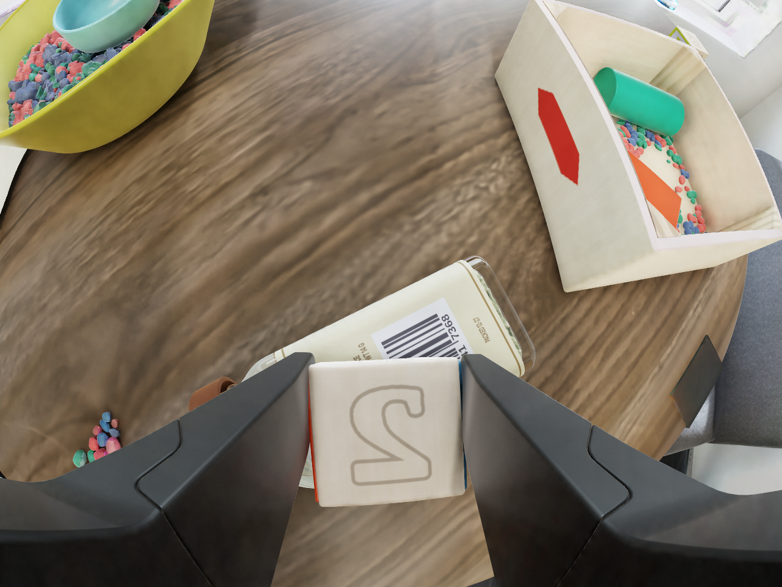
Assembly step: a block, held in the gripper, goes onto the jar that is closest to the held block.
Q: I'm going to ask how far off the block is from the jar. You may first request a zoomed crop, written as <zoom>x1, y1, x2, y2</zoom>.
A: <zoom>120, 137, 570, 587</zoom>
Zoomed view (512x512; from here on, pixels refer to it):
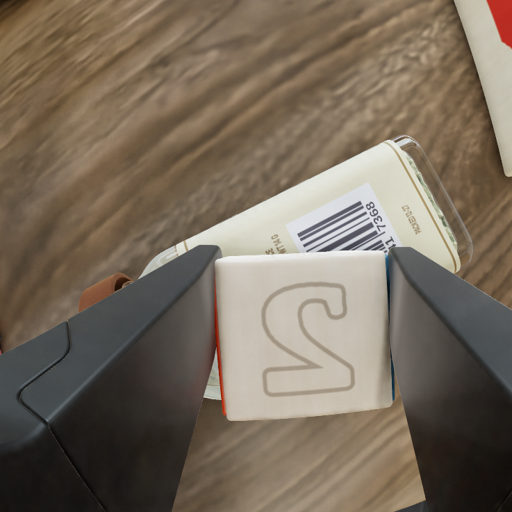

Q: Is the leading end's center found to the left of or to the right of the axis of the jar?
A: Left

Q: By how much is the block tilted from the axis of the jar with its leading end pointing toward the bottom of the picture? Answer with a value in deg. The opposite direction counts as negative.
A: -3

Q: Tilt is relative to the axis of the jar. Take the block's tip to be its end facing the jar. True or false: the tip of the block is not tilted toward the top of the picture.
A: False

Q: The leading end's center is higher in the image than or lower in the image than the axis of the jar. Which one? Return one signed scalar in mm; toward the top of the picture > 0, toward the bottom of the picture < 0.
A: -9.9

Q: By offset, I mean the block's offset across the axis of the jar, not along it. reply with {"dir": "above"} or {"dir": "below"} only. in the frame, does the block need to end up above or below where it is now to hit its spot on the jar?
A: {"dir": "above"}

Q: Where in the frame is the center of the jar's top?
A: (296, 273)

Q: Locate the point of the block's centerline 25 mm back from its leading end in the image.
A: (301, 333)

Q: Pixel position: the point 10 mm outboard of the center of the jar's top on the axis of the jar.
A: (299, 273)

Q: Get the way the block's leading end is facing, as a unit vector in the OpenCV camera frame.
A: [-0.10, 0.17, 0.98]

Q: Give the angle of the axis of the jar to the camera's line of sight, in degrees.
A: 4°

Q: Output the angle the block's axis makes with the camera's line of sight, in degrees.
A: 9°

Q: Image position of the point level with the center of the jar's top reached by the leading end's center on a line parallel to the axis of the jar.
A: (291, 313)
